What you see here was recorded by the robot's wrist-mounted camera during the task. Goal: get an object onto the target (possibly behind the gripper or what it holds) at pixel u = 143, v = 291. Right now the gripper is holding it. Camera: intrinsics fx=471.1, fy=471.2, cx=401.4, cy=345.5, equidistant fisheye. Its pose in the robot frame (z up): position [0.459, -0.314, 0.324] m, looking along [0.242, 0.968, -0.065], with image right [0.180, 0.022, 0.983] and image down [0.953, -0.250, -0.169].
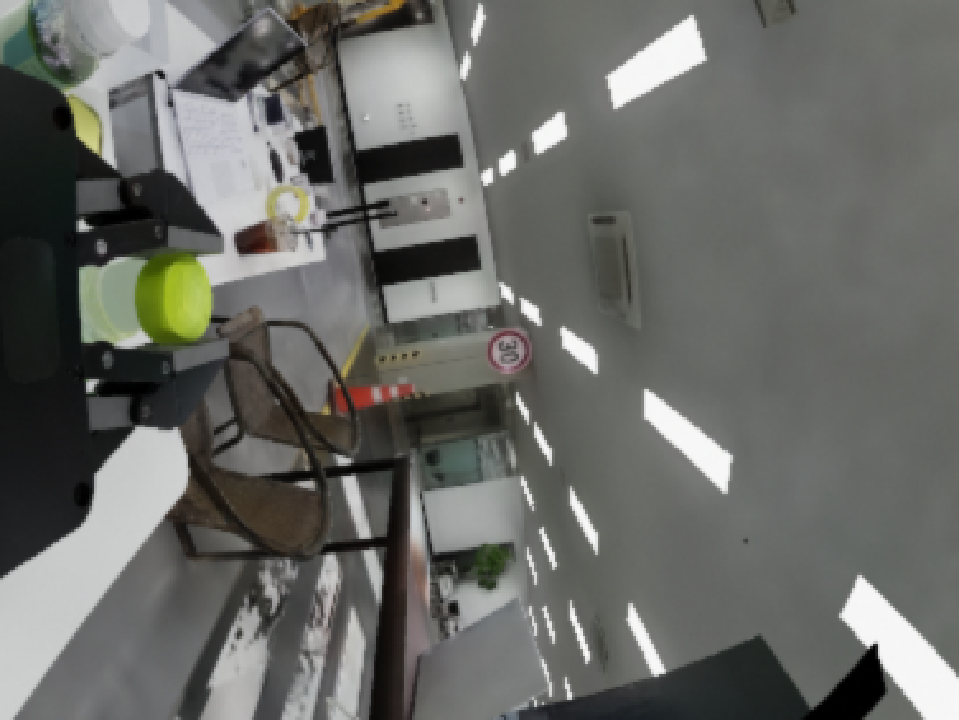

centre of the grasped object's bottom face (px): (163, 300)
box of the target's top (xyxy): [122, 256, 162, 327]
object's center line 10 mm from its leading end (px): (186, 298)
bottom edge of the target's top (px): (152, 327)
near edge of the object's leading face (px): (135, 307)
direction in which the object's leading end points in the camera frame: [-0.99, 0.02, 0.16]
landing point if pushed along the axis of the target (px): (138, 306)
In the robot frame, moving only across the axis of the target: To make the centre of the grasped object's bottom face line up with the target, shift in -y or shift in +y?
+y
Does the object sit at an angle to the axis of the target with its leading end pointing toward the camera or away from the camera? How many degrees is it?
away, 7°
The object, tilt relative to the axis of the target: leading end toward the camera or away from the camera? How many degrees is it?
away, 7°
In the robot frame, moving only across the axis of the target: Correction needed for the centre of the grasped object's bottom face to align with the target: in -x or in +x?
-x
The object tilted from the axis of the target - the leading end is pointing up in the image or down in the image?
up
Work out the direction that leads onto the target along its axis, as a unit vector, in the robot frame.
[0.00, 0.00, -1.00]
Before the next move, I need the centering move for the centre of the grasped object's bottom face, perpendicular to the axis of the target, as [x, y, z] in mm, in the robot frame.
[-4.5, 5.6, 0.0]
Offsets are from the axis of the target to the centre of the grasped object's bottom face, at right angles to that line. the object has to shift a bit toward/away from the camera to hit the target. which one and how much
away, 5.5 mm
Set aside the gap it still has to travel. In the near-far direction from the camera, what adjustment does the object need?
Move it farther from the camera.
